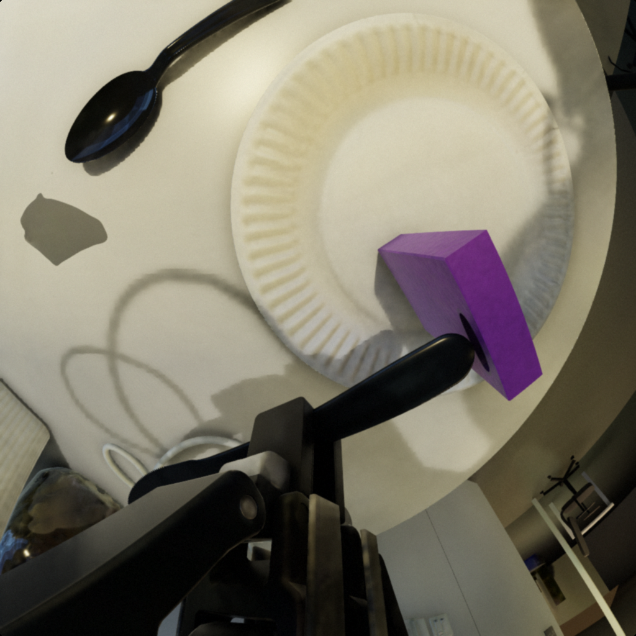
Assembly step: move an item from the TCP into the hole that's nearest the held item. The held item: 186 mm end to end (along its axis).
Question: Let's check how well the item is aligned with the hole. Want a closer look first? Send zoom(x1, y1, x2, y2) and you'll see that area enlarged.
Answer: zoom(260, 220, 530, 490)
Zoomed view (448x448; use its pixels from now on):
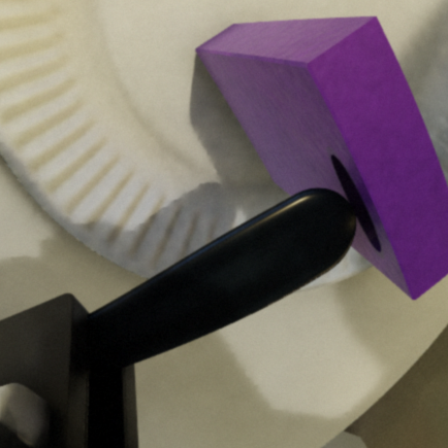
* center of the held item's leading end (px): (352, 209)
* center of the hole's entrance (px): (357, 205)
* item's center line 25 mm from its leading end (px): (247, 271)
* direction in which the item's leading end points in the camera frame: [0.85, -0.50, -0.16]
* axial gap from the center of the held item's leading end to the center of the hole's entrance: 0.9 mm
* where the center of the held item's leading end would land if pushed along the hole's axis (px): (355, 206)
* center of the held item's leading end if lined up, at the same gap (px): (354, 208)

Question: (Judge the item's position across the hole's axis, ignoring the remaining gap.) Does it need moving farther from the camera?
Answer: No.

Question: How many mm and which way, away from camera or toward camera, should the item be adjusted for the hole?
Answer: 1.9 mm toward the camera.

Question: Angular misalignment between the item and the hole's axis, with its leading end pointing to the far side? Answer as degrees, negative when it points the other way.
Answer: -1
